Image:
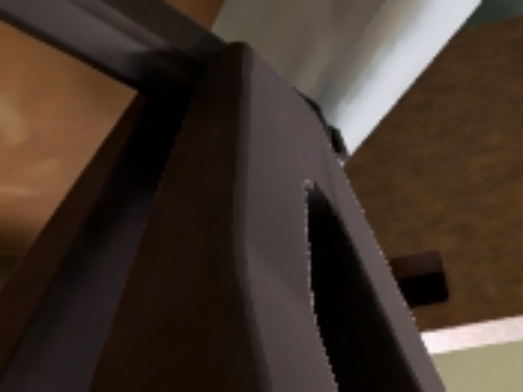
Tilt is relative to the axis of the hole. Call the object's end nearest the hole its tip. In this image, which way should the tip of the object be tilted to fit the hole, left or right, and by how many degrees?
Left, 12 degrees
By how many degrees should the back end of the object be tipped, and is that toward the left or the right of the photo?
12°, toward the right.
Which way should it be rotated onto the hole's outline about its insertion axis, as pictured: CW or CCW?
CW
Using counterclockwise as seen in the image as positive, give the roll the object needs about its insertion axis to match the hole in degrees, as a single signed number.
-12
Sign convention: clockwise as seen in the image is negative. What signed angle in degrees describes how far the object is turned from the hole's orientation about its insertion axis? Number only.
12
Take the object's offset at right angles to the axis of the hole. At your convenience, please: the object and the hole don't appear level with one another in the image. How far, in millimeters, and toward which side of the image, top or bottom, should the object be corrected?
Toward the bottom, 4 mm
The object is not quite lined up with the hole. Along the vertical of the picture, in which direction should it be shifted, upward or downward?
Downward
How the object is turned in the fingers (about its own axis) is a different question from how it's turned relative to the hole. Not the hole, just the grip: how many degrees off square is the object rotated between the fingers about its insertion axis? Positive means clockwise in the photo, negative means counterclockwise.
-7°
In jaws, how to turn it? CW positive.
+7°
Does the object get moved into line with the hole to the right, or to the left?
right
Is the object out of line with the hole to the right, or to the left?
left
